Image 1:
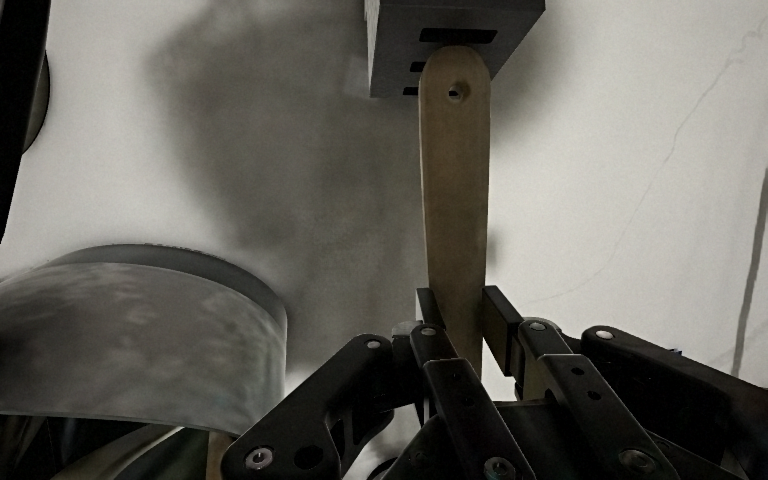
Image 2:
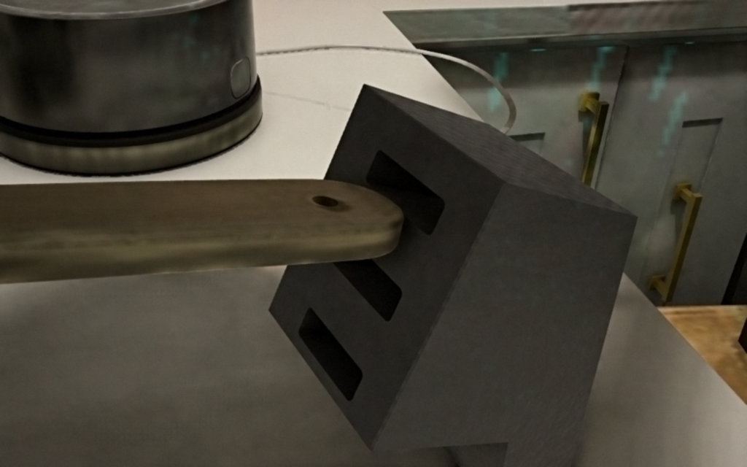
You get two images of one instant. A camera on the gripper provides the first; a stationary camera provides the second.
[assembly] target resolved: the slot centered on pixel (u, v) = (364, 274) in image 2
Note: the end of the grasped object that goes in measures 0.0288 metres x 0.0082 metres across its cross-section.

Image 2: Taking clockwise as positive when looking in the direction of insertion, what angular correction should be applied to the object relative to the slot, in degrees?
4°
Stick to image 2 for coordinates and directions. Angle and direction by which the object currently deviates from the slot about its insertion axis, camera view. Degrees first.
4° counterclockwise
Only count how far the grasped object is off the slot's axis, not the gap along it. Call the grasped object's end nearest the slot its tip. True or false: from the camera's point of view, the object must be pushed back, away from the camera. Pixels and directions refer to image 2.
True
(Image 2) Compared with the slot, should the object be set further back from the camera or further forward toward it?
Further back
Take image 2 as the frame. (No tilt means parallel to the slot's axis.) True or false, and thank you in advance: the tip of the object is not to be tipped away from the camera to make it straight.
False
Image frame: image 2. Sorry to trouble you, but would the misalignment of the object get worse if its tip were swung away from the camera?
No
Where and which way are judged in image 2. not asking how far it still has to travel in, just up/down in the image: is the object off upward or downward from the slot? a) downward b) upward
b
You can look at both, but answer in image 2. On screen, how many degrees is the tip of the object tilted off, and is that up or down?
11°, up
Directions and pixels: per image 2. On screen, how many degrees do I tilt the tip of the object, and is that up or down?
11°, down
